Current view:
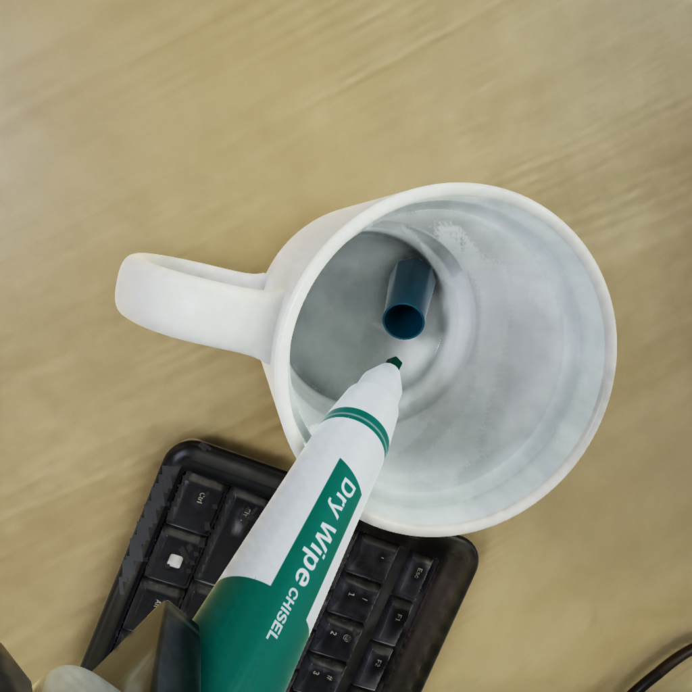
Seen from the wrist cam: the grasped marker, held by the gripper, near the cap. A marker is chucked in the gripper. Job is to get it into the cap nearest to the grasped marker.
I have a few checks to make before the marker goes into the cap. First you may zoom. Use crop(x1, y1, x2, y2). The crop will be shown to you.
crop(330, 240, 500, 410)
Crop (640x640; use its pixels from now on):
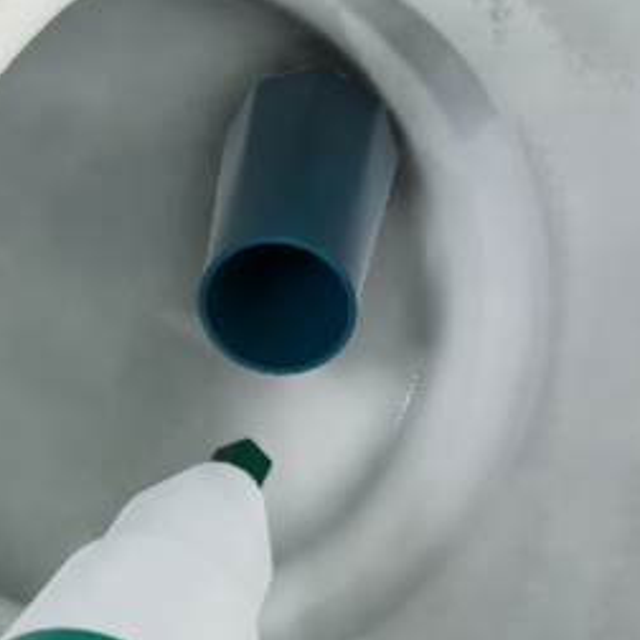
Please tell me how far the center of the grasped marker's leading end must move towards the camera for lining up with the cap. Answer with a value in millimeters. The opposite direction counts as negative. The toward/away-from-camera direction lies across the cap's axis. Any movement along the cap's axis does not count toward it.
-3.1
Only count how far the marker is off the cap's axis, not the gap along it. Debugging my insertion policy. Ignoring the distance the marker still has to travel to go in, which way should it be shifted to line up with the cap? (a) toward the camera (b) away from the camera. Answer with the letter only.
b
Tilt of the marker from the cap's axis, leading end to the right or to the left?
right
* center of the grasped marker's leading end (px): (240, 453)
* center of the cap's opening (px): (276, 307)
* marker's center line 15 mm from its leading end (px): (185, 556)
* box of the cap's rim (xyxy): [205, 243, 348, 368]
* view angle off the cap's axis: 30°
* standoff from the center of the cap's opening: 29.0 mm
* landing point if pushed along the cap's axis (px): (279, 277)
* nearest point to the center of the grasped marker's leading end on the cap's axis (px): (237, 485)
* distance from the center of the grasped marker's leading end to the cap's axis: 3.1 mm
